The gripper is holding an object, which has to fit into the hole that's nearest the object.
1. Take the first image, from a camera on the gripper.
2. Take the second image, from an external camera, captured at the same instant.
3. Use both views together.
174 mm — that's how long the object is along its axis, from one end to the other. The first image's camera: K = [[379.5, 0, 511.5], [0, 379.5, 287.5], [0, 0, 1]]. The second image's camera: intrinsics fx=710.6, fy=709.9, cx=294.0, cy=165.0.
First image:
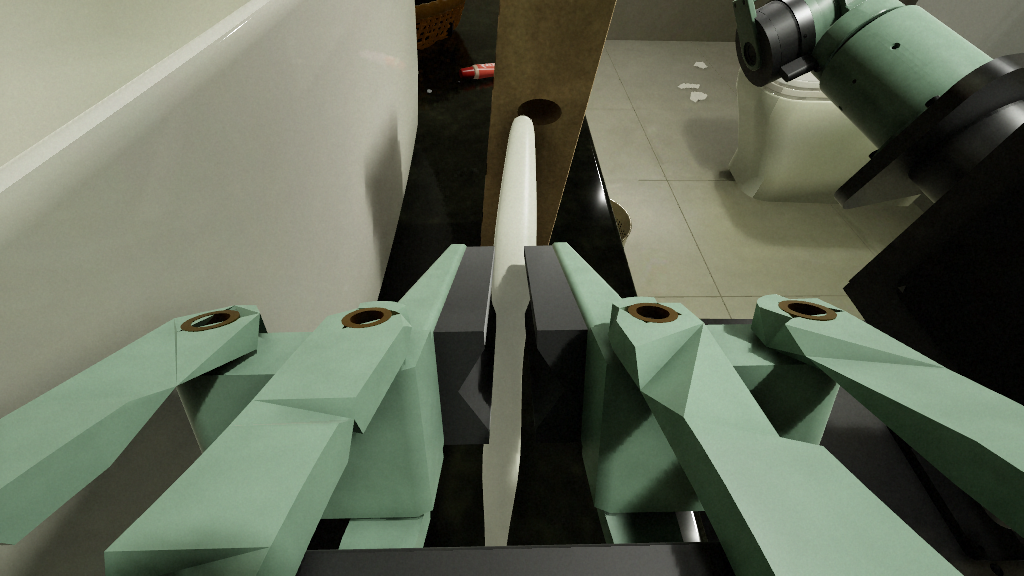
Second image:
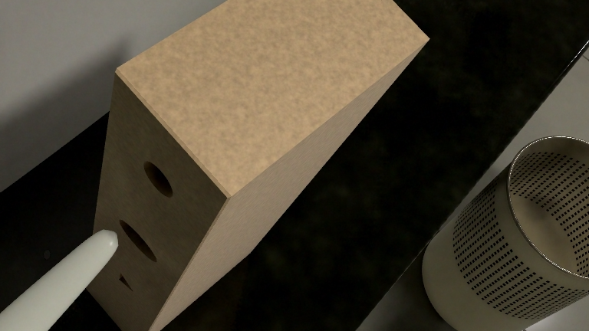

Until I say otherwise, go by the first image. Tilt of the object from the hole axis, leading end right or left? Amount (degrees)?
1° right

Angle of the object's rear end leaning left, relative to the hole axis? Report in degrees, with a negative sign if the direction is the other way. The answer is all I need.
+1

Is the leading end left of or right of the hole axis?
left

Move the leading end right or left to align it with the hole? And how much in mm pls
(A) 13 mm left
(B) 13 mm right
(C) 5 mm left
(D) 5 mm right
D

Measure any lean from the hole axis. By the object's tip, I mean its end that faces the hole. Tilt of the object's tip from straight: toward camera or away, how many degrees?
Toward, 28°

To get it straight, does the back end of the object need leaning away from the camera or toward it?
Toward the camera

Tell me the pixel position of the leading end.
[523, 115]

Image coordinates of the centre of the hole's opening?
[539, 112]

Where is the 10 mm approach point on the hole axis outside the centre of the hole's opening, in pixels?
[539, 128]

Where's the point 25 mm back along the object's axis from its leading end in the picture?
[518, 189]

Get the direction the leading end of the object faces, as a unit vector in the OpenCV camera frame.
[0.06, -0.98, 0.19]

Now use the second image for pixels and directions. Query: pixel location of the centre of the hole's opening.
[137, 240]

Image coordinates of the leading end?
[115, 232]

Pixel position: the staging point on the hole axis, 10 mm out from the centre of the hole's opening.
[104, 266]

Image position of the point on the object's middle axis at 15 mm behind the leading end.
[71, 276]

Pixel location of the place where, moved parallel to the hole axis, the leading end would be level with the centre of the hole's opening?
[124, 226]

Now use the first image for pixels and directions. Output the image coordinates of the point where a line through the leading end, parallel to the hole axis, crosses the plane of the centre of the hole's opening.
[523, 111]

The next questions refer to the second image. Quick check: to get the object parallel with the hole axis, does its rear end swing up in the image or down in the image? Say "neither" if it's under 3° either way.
up

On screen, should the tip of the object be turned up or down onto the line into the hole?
down

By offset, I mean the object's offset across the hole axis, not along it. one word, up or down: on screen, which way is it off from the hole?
up

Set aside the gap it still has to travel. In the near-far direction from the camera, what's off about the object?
It's too far from the camera.
